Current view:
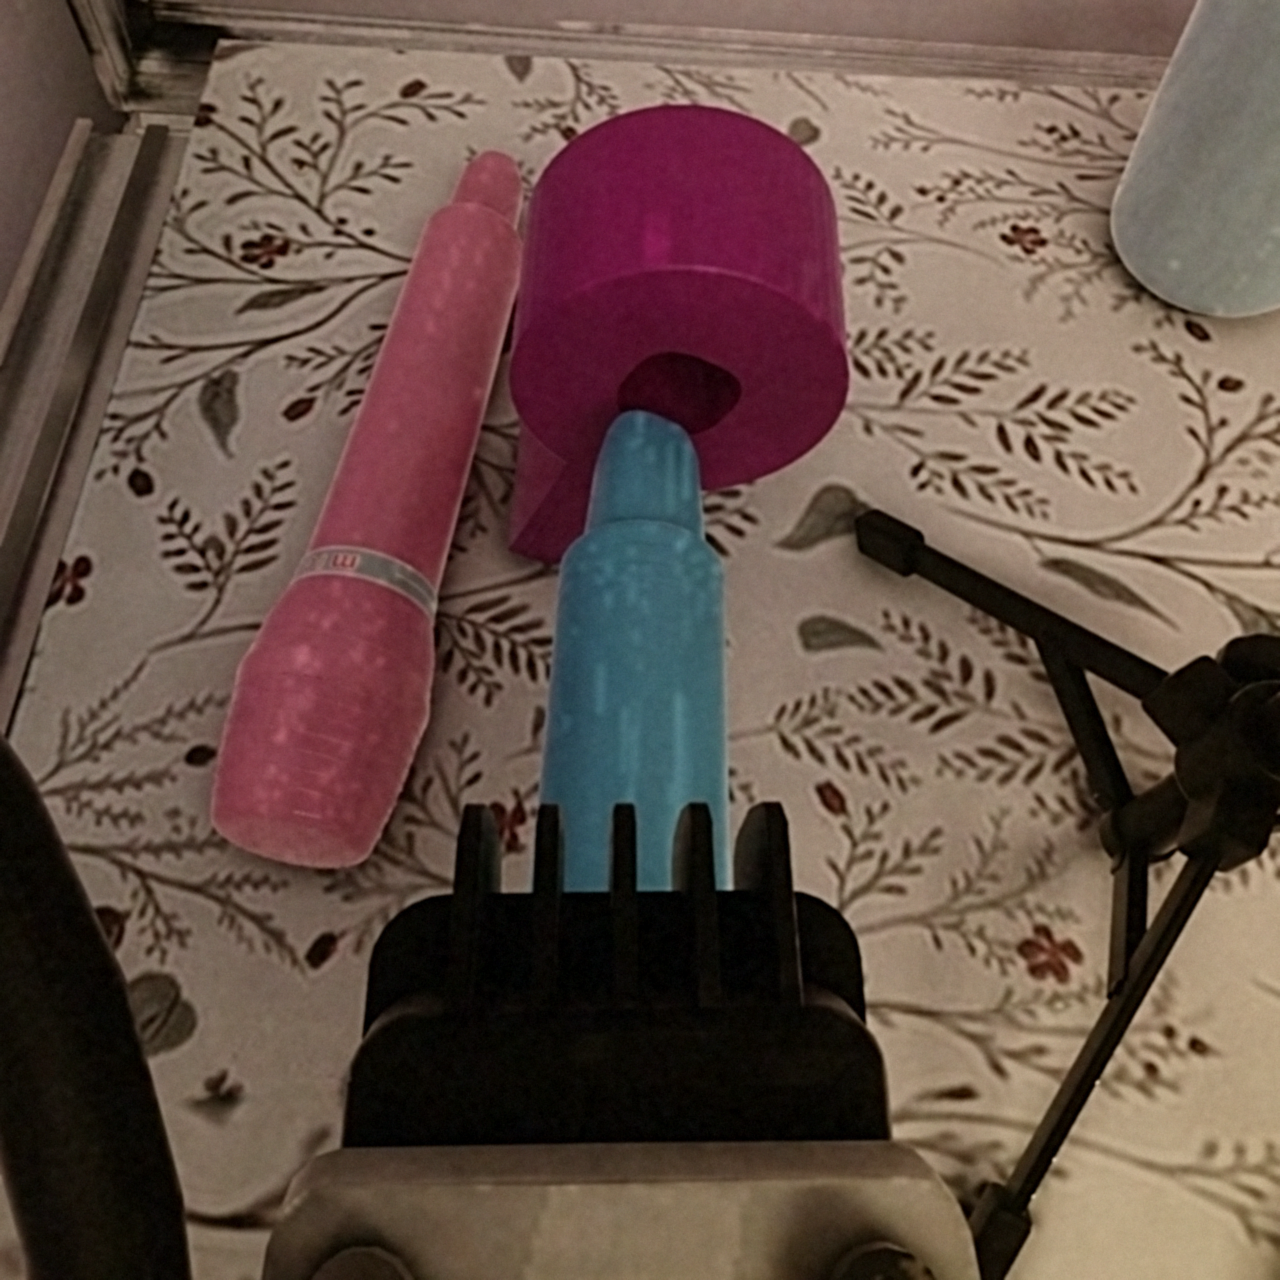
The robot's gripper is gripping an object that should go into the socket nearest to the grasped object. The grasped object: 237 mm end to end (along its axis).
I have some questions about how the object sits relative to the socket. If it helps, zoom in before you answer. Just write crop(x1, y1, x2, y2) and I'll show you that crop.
crop(340, 310, 1020, 990)
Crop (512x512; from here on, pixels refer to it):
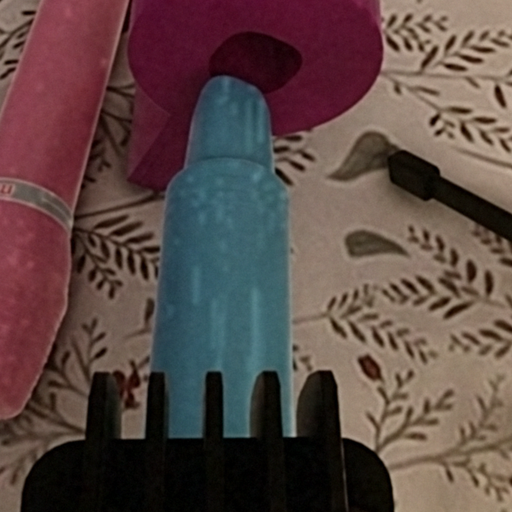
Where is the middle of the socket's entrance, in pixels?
(254, 64)
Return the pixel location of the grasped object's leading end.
(231, 94)
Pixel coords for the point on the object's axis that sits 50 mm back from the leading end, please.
(225, 241)
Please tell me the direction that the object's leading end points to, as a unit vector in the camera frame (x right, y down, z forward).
[0.03, -0.85, 0.53]
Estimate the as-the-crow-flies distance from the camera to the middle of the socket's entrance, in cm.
25.4 cm
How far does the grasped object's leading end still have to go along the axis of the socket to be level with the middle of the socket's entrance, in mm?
15.2 mm
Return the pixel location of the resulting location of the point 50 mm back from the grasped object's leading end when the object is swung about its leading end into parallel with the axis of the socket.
(226, 249)
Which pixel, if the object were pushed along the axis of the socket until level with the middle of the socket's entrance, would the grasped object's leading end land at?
(232, 52)
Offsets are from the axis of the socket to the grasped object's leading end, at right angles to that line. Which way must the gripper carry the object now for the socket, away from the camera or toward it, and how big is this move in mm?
Away from the camera, 5.0 mm.
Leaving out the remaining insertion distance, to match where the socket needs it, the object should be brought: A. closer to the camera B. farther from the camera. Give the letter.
B
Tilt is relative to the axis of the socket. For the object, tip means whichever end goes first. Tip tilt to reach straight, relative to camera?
4.5° toward the camera.
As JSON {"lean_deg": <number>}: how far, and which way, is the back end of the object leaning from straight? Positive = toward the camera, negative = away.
{"lean_deg": 4.5}
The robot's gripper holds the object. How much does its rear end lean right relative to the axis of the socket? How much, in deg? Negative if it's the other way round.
-0.2
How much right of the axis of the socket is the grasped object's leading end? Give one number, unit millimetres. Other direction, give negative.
-6.6
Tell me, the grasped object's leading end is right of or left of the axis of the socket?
Left
